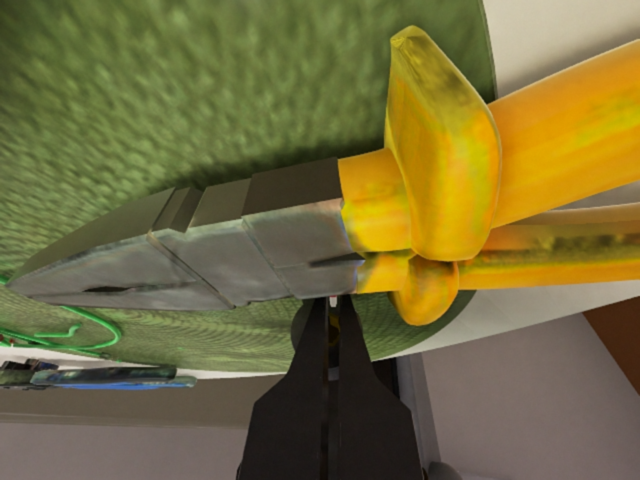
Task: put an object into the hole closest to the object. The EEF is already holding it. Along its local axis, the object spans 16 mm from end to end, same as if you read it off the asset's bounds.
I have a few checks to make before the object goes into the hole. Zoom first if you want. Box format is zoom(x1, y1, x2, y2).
zoom(290, 260, 400, 370)
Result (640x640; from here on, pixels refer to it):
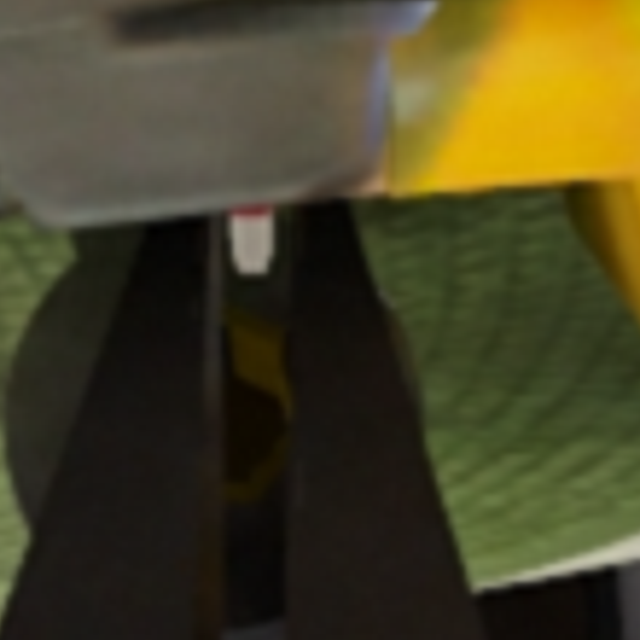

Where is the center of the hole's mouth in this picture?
[209, 398]

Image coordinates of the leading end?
[251, 261]

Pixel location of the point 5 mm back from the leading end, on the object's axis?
[249, 221]

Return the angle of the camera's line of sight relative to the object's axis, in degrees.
26°

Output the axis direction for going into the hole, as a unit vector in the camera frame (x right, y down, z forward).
[0.09, 0.63, 0.77]

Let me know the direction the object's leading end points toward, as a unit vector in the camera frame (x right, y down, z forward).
[0.06, 0.66, 0.75]

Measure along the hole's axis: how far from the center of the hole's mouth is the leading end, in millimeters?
2.4 mm

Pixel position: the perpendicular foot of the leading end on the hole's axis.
[206, 384]

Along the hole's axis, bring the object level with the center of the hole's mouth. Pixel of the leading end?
[253, 277]

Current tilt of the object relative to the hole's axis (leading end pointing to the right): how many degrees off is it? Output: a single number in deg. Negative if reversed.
-2

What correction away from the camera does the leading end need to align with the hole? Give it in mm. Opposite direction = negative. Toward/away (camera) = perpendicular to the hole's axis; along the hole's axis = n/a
-6.7

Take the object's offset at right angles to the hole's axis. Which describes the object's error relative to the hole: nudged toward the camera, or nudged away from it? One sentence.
It's nudged away from the camera.
